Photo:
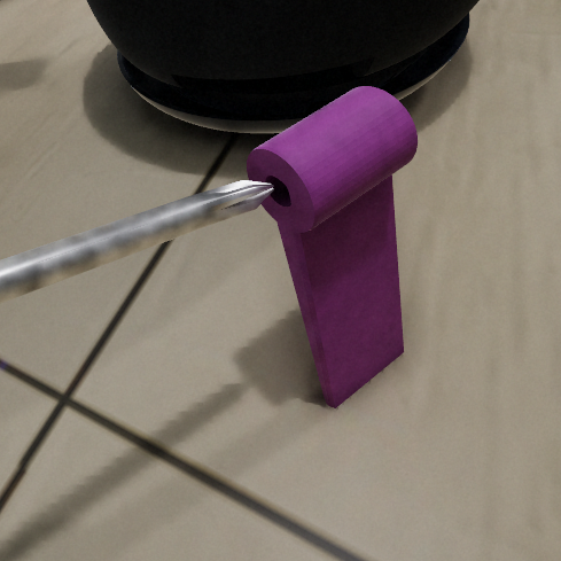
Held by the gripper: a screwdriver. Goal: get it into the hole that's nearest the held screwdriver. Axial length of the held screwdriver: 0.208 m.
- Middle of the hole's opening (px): (278, 191)
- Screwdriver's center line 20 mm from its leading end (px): (173, 221)
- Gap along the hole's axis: 1 mm
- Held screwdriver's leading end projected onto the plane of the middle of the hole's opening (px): (276, 183)
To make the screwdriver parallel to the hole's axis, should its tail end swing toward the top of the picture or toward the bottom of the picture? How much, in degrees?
Down, 10°
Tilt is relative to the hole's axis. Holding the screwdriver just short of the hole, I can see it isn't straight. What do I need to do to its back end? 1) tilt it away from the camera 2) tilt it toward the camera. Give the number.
1
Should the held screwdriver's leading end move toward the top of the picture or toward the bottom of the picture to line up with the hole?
Down
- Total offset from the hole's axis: 2 mm
